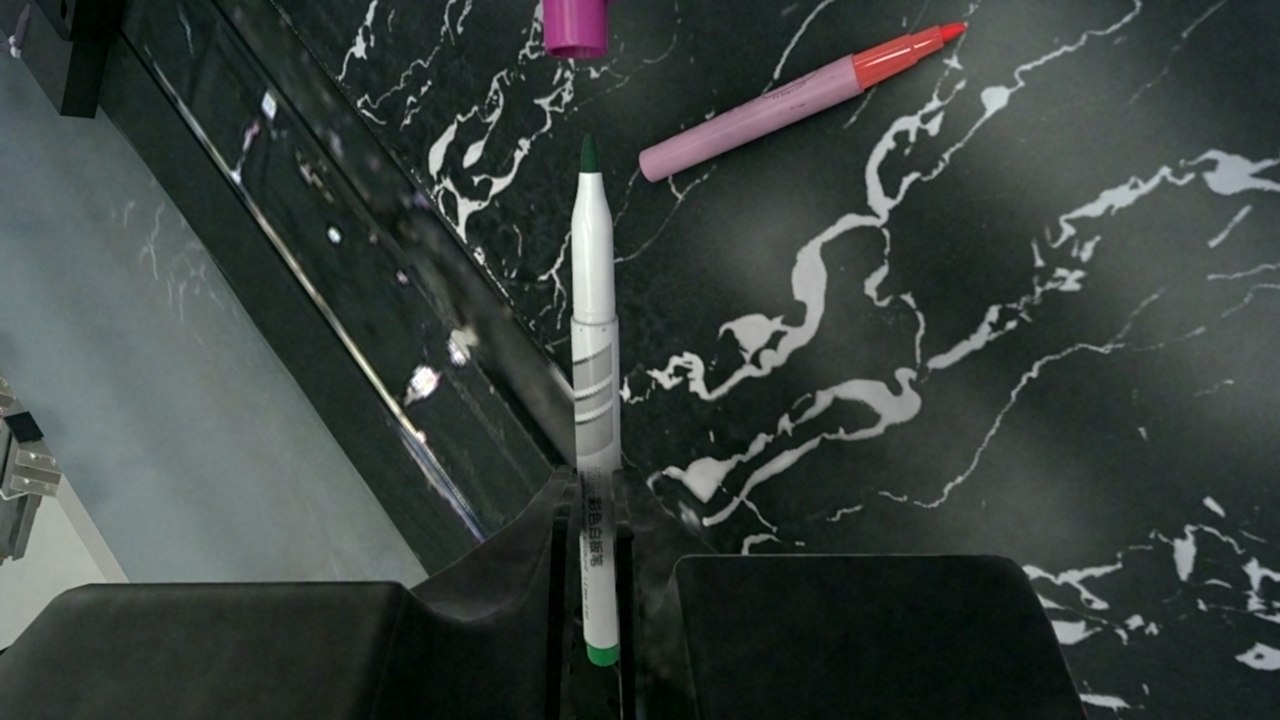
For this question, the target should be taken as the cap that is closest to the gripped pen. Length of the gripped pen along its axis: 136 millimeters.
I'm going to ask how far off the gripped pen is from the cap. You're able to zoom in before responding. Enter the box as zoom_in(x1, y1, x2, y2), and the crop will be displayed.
zoom_in(360, 0, 690, 330)
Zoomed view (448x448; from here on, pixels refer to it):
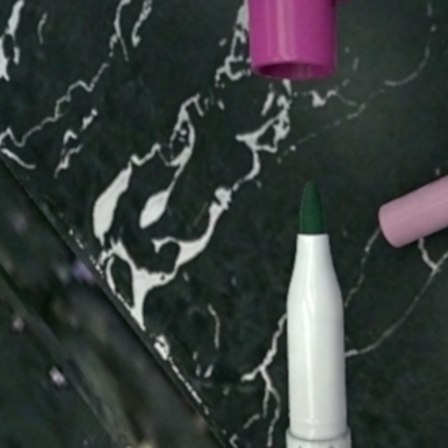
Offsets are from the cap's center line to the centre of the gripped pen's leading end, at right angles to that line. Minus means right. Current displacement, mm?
-1.8 mm
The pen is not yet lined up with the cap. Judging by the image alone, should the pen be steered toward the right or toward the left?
Toward the left
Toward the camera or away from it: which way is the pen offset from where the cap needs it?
Away
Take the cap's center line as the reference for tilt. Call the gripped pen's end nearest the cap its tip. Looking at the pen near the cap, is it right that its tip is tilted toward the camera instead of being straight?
Yes
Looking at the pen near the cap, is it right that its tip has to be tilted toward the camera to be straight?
No
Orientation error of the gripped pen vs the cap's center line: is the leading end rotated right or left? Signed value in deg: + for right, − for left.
0
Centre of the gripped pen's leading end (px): [311, 181]
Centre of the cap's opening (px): [294, 71]
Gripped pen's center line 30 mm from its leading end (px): [317, 392]
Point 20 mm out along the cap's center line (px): [300, 235]
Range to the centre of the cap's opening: 11.8 cm
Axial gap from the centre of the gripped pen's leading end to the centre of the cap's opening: 12.9 mm
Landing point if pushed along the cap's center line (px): [308, 77]
